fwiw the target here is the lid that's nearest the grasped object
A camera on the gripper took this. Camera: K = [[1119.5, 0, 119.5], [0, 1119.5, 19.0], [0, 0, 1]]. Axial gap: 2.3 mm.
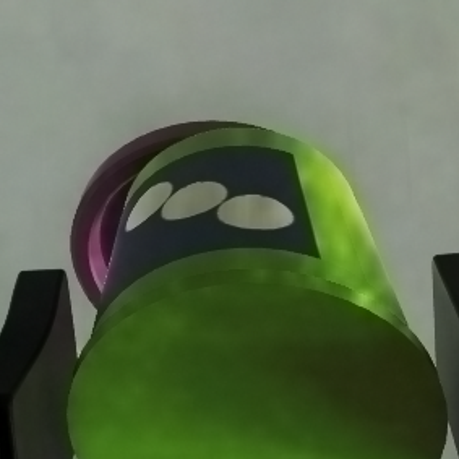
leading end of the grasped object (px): [239, 217]
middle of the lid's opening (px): [214, 260]
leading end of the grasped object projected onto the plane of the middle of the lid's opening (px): [240, 209]
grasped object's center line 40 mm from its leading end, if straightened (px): [213, 399]

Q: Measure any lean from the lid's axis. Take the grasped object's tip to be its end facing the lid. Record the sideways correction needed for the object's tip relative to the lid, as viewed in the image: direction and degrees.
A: Right, 5°

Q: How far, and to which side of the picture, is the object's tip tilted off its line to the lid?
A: 5° to the left

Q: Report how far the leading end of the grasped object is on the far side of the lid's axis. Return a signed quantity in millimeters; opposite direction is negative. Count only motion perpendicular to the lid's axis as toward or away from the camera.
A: -11
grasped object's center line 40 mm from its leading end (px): [240, 393]

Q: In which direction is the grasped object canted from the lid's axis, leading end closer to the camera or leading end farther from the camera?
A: farther

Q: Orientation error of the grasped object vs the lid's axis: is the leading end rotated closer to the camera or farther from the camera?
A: farther
